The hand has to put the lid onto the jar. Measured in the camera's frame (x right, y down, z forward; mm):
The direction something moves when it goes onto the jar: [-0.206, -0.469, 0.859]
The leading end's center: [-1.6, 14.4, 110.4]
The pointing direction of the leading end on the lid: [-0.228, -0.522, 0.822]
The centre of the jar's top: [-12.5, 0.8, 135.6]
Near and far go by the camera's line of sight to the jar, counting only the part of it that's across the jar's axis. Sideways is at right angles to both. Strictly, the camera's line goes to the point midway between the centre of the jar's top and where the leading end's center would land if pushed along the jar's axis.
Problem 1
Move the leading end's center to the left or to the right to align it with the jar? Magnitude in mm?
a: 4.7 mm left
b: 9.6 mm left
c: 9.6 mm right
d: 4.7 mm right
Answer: a

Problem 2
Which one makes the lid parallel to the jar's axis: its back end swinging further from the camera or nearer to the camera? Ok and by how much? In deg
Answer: 4° nearer

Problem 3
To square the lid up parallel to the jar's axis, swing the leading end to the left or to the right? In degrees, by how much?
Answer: 0°
